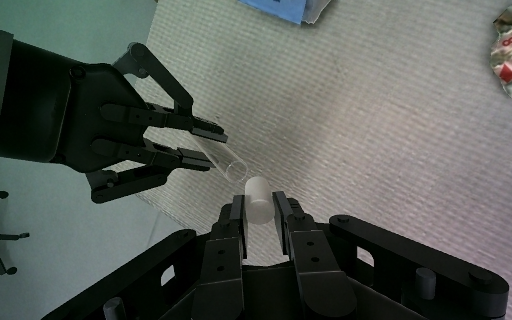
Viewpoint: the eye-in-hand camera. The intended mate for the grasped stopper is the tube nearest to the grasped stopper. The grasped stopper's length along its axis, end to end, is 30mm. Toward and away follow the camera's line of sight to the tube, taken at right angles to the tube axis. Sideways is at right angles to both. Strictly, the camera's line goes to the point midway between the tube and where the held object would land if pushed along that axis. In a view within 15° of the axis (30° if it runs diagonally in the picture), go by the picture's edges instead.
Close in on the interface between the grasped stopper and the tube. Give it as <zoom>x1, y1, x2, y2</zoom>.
<zoom>200, 130, 300, 230</zoom>
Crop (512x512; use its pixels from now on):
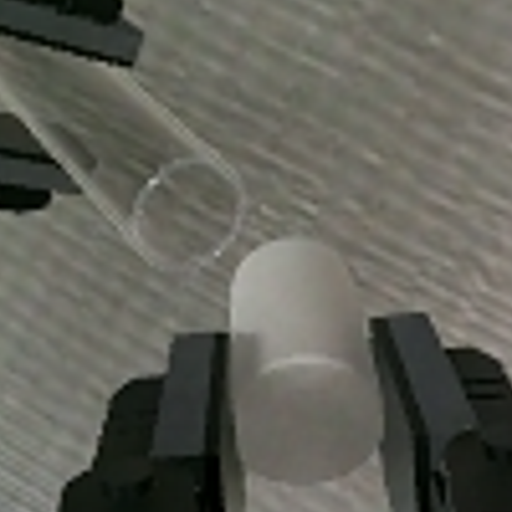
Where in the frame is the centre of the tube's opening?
[191, 215]
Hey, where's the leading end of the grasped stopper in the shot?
[291, 284]
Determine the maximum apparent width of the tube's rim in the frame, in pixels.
111
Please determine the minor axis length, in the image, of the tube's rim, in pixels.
88
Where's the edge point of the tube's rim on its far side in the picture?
[222, 245]
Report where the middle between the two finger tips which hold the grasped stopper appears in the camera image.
[309, 421]
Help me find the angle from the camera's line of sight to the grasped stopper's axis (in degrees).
34
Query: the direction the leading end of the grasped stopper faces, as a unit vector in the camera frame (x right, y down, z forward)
[-0.06, -0.47, 0.88]
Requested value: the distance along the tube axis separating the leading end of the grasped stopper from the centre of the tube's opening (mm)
33.5
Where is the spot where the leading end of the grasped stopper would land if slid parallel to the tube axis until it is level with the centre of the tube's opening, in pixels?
[187, 184]
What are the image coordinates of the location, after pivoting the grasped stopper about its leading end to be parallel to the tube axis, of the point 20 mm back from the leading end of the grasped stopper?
[369, 358]
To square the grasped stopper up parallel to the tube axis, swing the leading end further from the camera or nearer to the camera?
nearer
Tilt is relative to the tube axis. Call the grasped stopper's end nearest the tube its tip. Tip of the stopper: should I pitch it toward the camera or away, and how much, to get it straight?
Toward, 15°
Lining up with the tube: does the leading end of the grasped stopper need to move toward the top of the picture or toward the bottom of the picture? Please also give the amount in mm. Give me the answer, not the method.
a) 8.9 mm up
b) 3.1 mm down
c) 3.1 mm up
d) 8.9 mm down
b
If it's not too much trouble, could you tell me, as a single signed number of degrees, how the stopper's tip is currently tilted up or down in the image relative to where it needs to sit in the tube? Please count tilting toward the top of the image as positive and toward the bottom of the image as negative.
+21°
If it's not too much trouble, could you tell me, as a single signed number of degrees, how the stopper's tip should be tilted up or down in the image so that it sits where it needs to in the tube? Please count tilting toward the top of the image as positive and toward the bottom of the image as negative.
-21°
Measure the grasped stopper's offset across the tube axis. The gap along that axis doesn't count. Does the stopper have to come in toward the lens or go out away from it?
out
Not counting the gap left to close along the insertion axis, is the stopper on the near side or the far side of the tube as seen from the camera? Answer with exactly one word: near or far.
near
